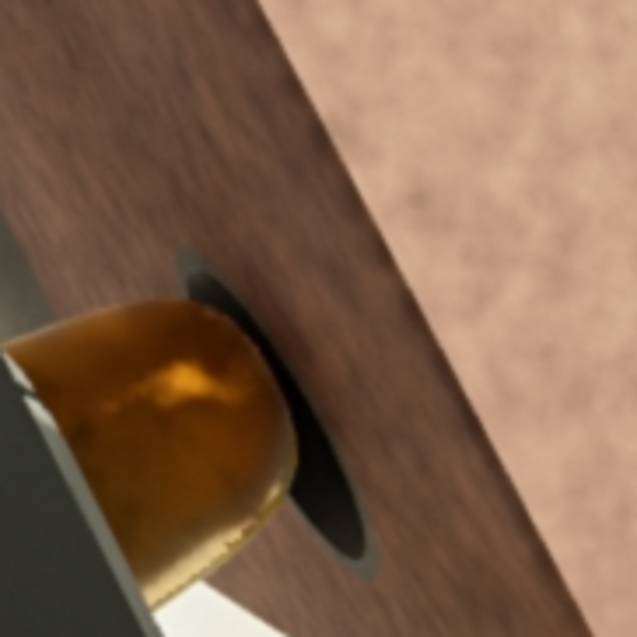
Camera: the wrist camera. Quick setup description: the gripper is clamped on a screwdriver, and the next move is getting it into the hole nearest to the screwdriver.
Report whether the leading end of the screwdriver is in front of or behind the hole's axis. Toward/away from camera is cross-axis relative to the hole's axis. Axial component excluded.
In front
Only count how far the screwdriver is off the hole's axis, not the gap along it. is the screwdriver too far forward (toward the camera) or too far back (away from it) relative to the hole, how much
too far forward, 7.7 mm
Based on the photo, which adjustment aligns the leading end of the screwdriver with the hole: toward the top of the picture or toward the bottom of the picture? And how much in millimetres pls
Down, 2.6 mm
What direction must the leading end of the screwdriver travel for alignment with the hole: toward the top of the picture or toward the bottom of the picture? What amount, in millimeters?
Down, 2.6 mm
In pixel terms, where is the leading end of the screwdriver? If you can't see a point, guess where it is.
[265, 376]
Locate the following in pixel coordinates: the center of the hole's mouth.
[272, 412]
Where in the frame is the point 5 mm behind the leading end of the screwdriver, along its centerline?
[207, 408]
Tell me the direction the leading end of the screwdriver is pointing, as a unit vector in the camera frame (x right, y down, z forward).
[0.88, -0.44, 0.14]
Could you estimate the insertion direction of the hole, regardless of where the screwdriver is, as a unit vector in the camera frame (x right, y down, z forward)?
[0.88, -0.45, 0.17]
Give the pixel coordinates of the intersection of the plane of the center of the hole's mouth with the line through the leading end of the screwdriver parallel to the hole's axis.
[273, 371]
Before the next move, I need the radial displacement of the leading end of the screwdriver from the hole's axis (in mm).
8.1 mm
